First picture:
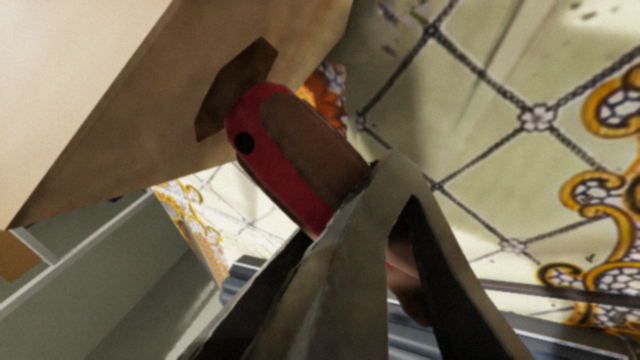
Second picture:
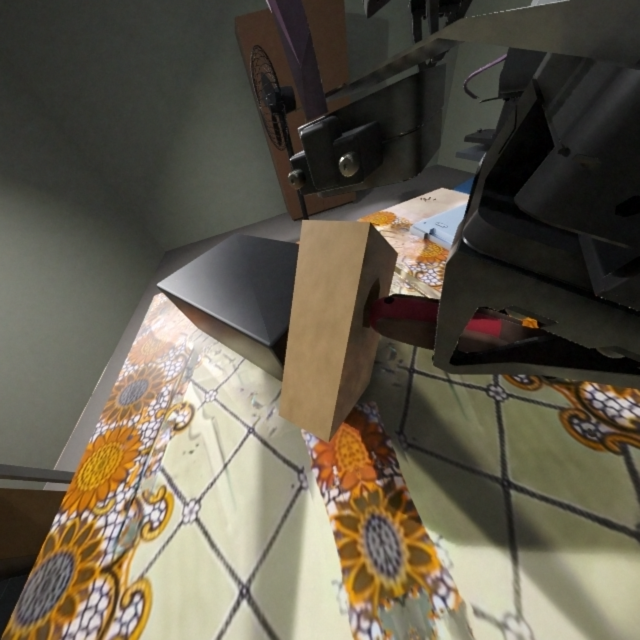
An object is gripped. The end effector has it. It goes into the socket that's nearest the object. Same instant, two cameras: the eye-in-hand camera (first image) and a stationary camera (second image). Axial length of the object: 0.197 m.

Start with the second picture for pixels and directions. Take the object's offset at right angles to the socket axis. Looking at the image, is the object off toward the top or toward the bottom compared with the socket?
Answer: It's off toward the bottom of the image.
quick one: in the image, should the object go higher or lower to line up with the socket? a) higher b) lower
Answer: a
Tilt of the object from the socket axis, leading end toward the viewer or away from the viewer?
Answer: Away
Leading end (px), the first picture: [245, 101]
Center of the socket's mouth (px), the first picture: [236, 92]
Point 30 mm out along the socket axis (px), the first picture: [318, 163]
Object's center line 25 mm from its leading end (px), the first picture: [304, 162]
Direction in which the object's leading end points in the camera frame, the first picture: [-0.69, -0.72, -0.08]
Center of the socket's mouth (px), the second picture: [371, 304]
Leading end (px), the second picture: [373, 313]
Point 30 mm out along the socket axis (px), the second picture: [421, 315]
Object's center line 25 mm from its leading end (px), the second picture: [413, 321]
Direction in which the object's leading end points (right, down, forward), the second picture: [-0.82, -0.21, 0.53]
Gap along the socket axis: 2.0 mm
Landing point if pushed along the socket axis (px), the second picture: [370, 312]
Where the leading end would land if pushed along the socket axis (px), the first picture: [240, 96]
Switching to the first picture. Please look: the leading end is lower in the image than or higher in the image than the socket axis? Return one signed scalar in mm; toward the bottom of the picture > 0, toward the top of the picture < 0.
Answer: +0.3
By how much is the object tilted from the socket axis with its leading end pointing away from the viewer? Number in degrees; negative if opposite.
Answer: +2
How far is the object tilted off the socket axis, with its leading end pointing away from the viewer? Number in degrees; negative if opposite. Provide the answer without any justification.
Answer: +2
